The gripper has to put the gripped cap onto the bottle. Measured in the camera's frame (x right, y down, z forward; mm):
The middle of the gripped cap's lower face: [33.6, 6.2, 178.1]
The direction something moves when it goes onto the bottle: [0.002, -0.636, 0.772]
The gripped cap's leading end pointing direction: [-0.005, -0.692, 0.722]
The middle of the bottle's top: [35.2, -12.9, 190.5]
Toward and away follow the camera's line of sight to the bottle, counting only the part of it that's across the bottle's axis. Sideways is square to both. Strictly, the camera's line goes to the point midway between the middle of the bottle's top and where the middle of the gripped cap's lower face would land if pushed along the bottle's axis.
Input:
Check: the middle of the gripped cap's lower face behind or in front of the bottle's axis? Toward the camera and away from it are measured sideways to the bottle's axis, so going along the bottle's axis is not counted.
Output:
Behind
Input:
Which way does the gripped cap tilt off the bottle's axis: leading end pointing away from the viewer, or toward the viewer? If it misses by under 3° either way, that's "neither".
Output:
Toward
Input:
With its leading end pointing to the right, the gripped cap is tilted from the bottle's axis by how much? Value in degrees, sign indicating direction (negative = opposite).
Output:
1
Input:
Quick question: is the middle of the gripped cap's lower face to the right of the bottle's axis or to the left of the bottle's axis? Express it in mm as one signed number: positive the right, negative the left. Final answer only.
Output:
-3.5
